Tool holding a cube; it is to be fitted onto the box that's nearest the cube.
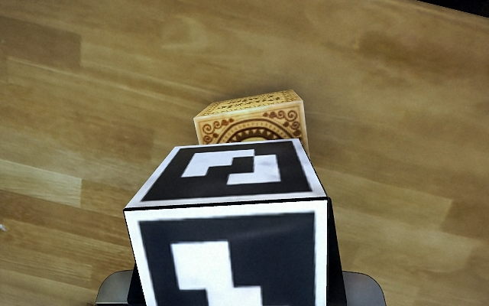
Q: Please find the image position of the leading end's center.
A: x=241, y=198
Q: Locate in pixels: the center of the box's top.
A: x=255, y=161
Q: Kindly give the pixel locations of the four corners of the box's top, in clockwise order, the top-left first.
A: x=192, y=117, x=303, y=99, x=315, y=203, x=214, y=216
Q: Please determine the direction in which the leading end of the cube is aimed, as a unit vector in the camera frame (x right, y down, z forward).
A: [0.03, -0.33, 0.94]
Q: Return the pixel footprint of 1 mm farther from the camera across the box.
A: 1.8
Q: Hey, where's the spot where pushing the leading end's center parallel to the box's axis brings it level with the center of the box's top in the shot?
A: x=244, y=177
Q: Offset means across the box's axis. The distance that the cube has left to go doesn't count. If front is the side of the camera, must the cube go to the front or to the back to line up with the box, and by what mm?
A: To the front, 10.0 mm.
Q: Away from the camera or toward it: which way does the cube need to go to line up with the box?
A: toward
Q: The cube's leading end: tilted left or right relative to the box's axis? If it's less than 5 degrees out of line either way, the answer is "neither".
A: neither
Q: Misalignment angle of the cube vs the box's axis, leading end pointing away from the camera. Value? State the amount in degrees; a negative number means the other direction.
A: -2
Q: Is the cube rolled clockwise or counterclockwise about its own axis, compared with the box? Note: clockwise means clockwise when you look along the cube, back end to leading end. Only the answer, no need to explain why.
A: Clockwise
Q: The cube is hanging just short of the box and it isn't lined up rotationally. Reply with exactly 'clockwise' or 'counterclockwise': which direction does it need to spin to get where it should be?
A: counterclockwise
